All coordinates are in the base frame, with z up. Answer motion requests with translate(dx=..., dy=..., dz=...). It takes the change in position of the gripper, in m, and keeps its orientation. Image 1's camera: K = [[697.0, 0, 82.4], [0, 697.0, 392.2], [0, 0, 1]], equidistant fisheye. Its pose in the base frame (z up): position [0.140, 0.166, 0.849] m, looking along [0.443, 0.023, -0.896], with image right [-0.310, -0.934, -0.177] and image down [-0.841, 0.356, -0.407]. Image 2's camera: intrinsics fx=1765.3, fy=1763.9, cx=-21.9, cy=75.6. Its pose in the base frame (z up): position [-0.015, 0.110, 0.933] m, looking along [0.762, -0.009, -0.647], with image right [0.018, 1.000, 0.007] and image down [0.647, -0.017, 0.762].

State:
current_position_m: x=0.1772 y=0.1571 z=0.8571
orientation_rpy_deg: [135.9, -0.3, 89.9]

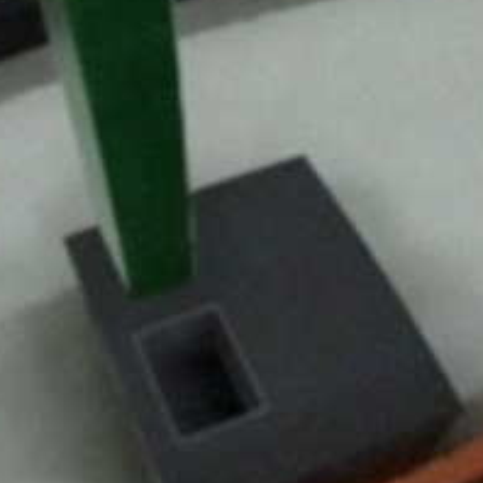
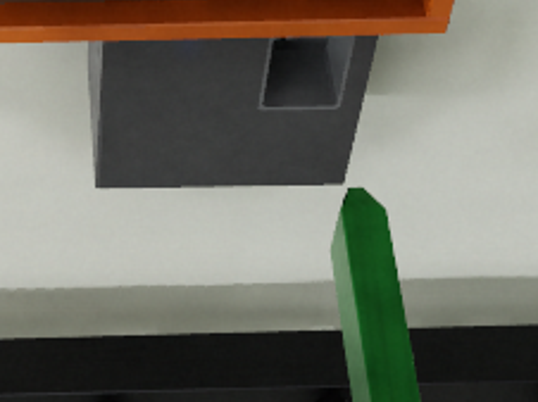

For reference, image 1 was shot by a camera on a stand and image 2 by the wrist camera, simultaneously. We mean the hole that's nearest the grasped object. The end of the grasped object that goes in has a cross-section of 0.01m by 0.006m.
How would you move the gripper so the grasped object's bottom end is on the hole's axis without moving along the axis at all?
translate(dx=-0.0015, dy=-0.0038, dz=0.0000)

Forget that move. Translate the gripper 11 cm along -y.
translate(dx=0.0000, dy=-0.1100, dz=0.0000)
